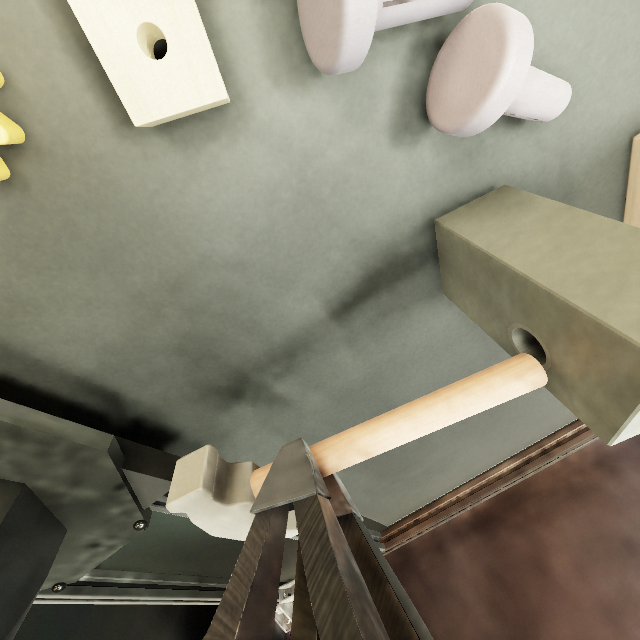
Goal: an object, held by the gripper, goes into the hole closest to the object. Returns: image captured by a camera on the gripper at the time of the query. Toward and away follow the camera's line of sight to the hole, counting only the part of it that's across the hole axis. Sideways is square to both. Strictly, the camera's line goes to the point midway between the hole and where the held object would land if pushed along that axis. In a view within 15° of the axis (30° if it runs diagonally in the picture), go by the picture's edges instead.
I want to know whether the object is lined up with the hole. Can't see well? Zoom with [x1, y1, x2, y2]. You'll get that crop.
[410, 290, 640, 520]
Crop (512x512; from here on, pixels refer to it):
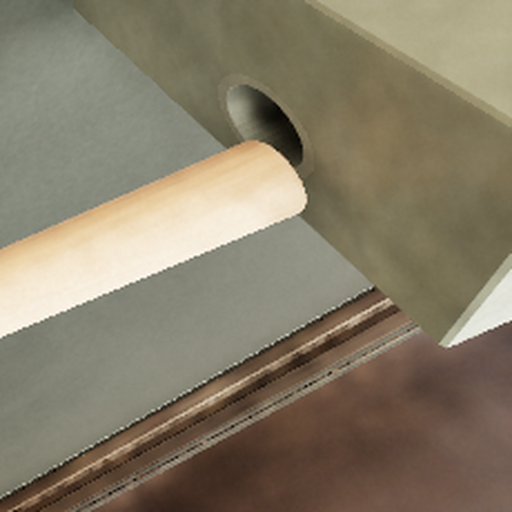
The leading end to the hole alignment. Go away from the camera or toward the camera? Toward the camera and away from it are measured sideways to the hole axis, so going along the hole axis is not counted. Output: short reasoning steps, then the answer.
Leading end at [280, 172], hole at [262, 125]
Gap along the axis ≈ 5.0 mm
Pushed straight in, it lands at [307, 160]
Its miss has a component of 14.6 px toward the camera
Scale that way ≈ 2.96 px/mm
Offset = 14.6 / 2.96 = 4.9 mm
Answer: Away
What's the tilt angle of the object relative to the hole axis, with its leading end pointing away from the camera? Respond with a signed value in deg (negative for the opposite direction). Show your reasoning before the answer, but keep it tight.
If it were straight, the object would be seen about 64° from end-on
It's seen about 69° from end-on
Its rear end leans 69 - 64 = 5° away from the camera, so its leading end points toward the camera
Answer: -5
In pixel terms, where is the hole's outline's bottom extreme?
[295, 168]
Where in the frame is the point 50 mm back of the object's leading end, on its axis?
[12, 287]
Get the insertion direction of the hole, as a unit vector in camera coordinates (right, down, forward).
[0.89, -0.44, -0.06]
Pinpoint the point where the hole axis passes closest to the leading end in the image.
[237, 137]
